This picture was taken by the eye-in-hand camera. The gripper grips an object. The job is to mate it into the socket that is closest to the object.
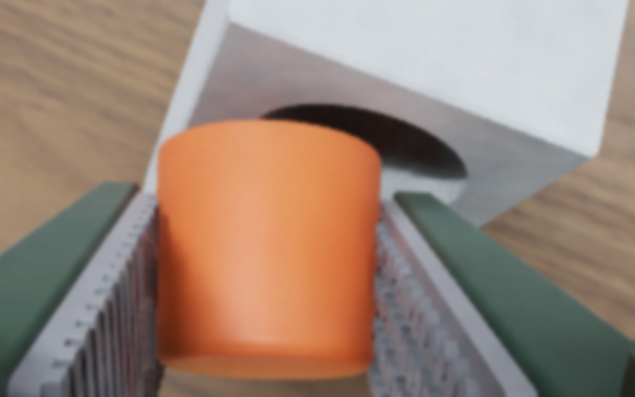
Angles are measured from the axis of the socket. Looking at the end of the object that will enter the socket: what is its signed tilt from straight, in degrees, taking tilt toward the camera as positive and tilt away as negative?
5°
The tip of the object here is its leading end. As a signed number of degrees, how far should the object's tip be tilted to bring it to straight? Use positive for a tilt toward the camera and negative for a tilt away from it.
-5°
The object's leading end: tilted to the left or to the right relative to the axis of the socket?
left
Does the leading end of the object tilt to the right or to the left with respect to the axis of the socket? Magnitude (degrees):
left, 11°
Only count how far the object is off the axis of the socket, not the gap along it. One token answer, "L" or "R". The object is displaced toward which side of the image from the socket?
L
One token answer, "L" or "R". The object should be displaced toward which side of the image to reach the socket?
R
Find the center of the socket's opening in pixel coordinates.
[356, 164]
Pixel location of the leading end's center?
[269, 162]
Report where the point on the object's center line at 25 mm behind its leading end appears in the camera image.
[264, 365]
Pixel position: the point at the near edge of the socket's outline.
[374, 111]
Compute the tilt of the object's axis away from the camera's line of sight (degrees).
71°
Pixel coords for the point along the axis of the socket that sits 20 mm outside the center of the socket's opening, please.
[322, 317]
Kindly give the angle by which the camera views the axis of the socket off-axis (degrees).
66°
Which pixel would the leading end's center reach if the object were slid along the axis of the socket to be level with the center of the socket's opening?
[275, 139]
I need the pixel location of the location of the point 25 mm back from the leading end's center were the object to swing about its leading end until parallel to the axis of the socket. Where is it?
[225, 357]
